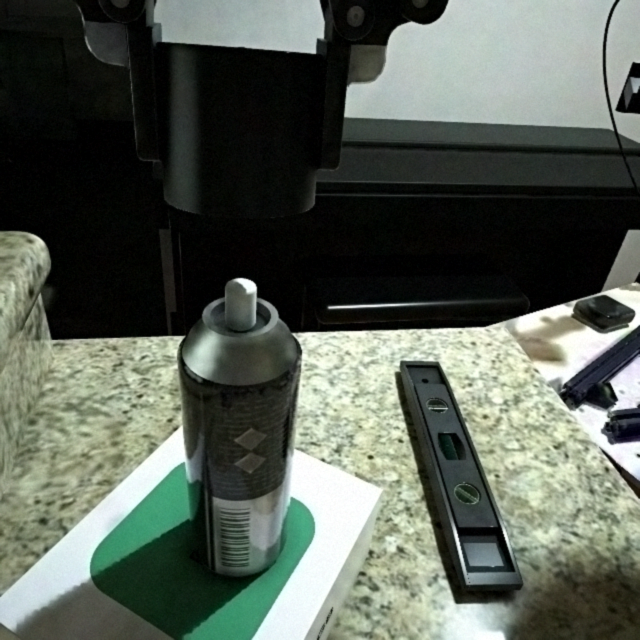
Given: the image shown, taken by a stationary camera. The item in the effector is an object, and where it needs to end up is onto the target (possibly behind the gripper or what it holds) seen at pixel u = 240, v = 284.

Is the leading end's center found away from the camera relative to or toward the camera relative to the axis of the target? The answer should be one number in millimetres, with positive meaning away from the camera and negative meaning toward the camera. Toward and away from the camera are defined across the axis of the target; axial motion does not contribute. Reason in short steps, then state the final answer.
Leading end at (240, 198), target at (240, 284)
Gap along the axis ≈ 34.5 mm
Pushed straight on, it lands at (240, 284)
Its miss has a component of 0.5 px away from the camera
Scale that way ≈ 1.34 px/mm
Offset = 0.5 / 1.34 = 0.4 mm
So: 0.4

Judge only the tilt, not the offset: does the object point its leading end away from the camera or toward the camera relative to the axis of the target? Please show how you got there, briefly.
If it were straight, the object would be seen about 68° from end-on
It's seen about 77° from end-on
Its back end leans 77 - 68 = 9° away from the camera, so its leading end points toward the camera
So: Toward

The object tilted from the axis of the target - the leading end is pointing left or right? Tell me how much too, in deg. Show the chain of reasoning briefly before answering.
Leading end at (240, 198)
30 mm back along its center line: (241, 106)
If it were straight, that would be at (241, 108)
The difference has a component of 0.0 px right
At about 3.17 px/mm, that's 0.0 / 3.17 = 0.0 mm
Its back end leans asin(0.0 / 30) = 0° that way
So: 0°
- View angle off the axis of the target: 59°
